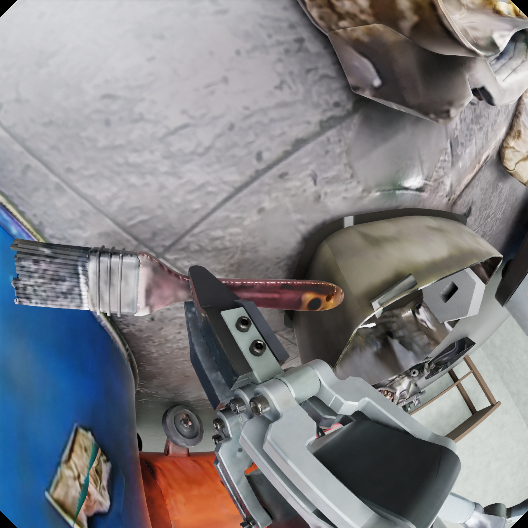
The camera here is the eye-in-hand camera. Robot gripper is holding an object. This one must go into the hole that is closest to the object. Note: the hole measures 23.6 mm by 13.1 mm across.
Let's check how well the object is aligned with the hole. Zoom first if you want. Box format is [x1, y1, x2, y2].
[208, 170, 528, 490]
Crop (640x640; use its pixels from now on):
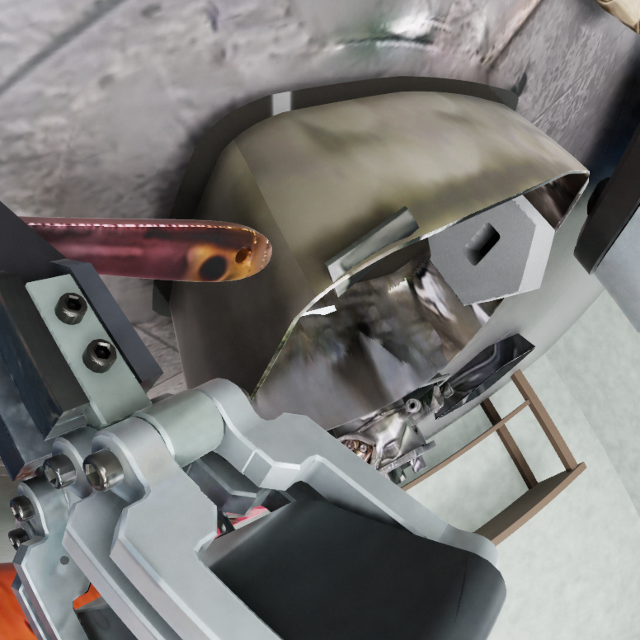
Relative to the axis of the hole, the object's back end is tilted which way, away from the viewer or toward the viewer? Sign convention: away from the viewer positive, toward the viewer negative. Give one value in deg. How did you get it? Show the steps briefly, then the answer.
If it were straight, the object would be seen about 45° from end-on
It's seen about 45° from end-on
Its back end leans 45 - 45 = 0°
So: 0
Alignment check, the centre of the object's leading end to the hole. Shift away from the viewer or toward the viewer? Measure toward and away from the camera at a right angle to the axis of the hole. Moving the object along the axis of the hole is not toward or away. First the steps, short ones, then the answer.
Leading end at [265, 253], hole at [481, 243]
Gap along the axis ≈ 163.4 mm
Pushed straight in, it lands at [460, 261]
Its miss has a component of 18.9 px away from the viewer
Scale that way ≈ 1.54 px/mm
Offset = 18.9 / 1.54 = 12.3 mm
So: Toward
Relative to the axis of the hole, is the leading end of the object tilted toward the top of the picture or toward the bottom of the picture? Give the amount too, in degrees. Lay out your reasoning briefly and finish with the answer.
Leading end at [265, 253]
50 mm back along its center line: [133, 248]
If it were straight, that would be at [133, 244]
The difference has a component of 3.9 px toward the bottom of the picture
At about 3.68 px/mm, that's 3.9 / 3.68 = 1.1 mm
Its back end leans asin(1.1 / 50) = 1° that way, so its leading end points toward the top of the picture
So: 1 deg up
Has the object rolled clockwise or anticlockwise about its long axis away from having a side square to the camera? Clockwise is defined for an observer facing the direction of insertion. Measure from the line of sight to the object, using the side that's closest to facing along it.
Clockwise
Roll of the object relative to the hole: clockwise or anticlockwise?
Anticlockwise
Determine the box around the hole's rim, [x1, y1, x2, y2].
[460, 220, 501, 267]
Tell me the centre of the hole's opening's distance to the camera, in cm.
29.9 cm
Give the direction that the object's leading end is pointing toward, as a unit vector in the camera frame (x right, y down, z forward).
[0.89, 0.10, 0.45]
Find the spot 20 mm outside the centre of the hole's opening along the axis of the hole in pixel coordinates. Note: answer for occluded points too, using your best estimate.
[468, 242]
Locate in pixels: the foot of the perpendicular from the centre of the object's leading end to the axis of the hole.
[296, 222]
